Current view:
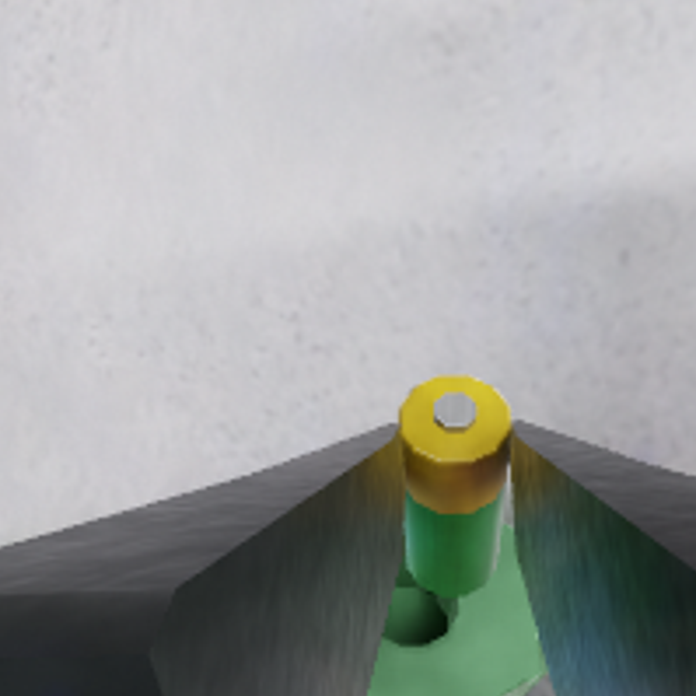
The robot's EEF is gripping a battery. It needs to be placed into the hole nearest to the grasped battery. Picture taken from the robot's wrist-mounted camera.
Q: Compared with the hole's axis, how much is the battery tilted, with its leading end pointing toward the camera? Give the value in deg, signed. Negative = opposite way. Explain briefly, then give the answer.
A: Leading end at [452, 559]
30 mm back along its center line: [453, 471]
If it were straight, that would be at [476, 484]
The difference has a component of 6.8 px away from the camera
At about 5.6 px/mm, that's 6.8 / 5.6 = 1.2 mm
Its back end leans asin(1.2 / 30) = 2° that way, so its leading end points toward the camera
Answer: 2

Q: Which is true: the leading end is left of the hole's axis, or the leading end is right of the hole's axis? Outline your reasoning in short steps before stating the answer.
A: Leading end at [452, 559], hole at [411, 600]
Gap along the axis ≈ 18.4 mm
Pushed straight in, it lands at [440, 594]
Its miss has a component of 26.1 px right
Scale that way ≈ 4.89 px/mm
Offset = 26.1 / 4.89 = 5.3 mm
Answer: right

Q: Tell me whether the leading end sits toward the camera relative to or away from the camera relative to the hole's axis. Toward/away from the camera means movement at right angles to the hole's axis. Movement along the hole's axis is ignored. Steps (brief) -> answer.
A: Leading end at [452, 559], hole at [411, 600]
Gap along the axis ≈ 18.4 mm
Pushed straight in, it lands at [440, 594]
Its miss has a component of 14.2 px away from the camera
Scale that way ≈ 4.56 px/mm
Offset = 14.2 / 4.56 = 3.1 mm
Answer: away

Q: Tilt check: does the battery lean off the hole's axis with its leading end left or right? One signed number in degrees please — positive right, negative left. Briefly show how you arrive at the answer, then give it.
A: Leading end at [452, 559]
30 mm back along its center line: [453, 471]
If it were straight, that would be at [476, 484]
The difference has a component of 25.6 px left
At about 6.43 px/mm, that's 25.6 / 6.43 = 4.0 mm
Its back end leans asin(4.0 / 30) = 8° that way, so its leading end points right
Answer: 8
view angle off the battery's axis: 27°
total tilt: 8°
